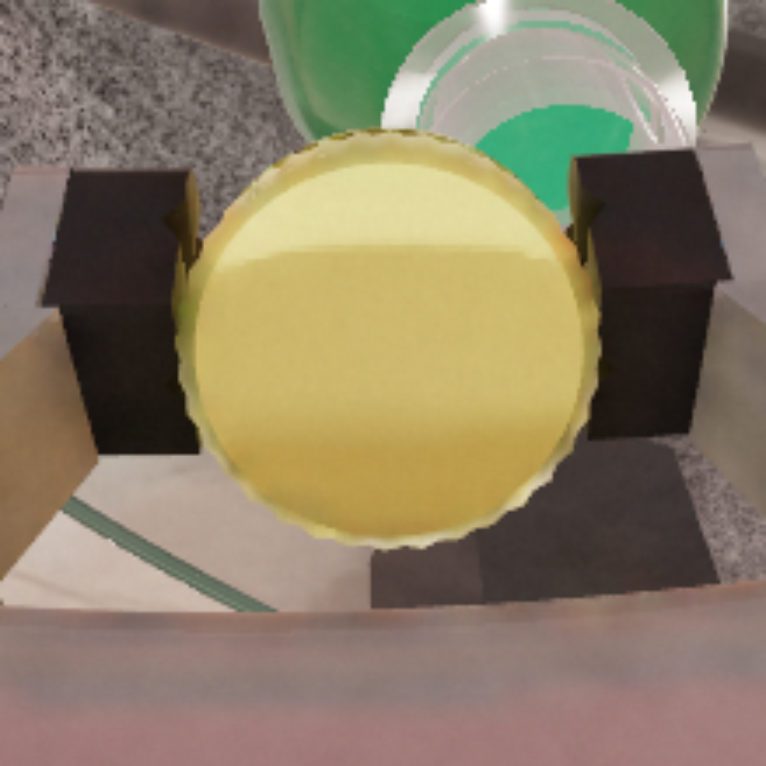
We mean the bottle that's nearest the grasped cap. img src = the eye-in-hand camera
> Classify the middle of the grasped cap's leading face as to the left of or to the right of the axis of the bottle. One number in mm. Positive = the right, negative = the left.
-16.4
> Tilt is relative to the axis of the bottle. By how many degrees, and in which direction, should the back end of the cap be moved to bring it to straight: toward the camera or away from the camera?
20°, away from the camera
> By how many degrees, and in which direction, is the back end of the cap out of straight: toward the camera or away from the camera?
20°, toward the camera
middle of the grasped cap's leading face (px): (388, 312)
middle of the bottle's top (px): (562, 213)
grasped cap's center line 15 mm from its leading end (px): (388, 344)
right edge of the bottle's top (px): (698, 186)
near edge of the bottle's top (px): (542, 85)
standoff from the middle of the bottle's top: 14.5 mm
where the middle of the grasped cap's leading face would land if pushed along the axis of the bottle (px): (384, 236)
